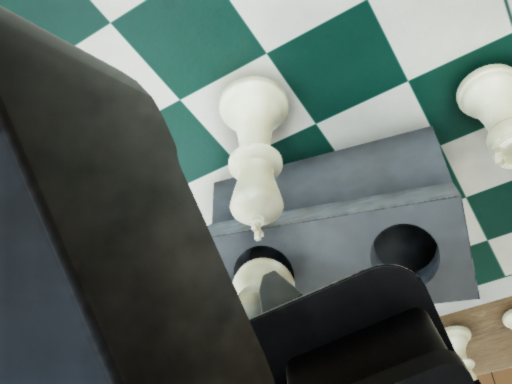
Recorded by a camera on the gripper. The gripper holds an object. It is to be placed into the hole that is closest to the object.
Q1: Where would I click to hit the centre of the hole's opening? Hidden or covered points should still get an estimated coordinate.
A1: (263, 276)

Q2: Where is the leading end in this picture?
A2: (264, 287)

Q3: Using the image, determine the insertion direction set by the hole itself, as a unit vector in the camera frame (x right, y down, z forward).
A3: [0.26, -0.13, 0.95]

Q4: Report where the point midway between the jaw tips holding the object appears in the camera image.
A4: (251, 300)

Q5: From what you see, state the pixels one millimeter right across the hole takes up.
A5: 2.9

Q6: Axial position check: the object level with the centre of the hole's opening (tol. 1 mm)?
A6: No

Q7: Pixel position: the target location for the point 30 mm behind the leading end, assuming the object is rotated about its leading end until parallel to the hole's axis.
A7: (236, 320)

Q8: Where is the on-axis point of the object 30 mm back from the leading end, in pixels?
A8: (252, 316)

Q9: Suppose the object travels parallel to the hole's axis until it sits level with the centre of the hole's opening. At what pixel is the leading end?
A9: (269, 281)

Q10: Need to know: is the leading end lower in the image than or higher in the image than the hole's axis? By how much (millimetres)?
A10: Lower, 1 mm

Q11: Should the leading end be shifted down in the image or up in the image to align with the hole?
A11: Up

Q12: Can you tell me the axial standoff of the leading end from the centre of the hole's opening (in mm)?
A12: 8 mm

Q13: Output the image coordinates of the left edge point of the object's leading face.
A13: (233, 286)

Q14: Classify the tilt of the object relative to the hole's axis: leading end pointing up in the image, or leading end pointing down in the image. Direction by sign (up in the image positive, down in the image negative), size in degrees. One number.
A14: -3

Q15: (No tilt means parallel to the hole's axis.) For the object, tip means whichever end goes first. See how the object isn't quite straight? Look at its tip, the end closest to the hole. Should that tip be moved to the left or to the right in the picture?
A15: Right

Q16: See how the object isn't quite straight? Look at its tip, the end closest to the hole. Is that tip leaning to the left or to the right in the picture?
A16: Left
